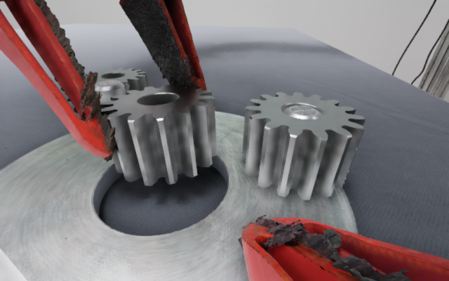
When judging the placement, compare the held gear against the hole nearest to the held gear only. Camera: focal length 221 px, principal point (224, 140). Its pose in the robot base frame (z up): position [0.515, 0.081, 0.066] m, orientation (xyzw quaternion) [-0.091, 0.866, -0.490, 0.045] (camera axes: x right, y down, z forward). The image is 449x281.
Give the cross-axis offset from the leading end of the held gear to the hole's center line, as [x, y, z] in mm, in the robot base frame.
[-3.1, 11.7, 0.0]

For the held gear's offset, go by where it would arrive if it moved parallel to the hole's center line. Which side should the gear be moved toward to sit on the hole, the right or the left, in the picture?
left

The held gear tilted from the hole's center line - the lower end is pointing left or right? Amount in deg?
2° right

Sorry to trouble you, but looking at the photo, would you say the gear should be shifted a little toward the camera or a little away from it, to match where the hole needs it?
toward

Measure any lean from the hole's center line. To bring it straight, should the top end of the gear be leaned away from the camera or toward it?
Lean it 3 degrees toward the camera.

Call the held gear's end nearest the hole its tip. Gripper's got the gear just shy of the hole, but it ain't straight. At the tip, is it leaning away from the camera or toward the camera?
Toward

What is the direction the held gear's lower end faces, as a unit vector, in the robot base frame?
[-0.06, 0.04, -1.00]
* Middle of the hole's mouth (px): (164, 178)
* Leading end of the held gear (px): (168, 154)
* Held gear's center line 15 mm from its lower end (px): (163, 123)
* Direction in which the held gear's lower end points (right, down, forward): [0.04, 0.88, 0.48]
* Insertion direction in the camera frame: [-0.01, 0.86, 0.52]
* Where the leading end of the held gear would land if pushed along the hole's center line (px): (169, 160)
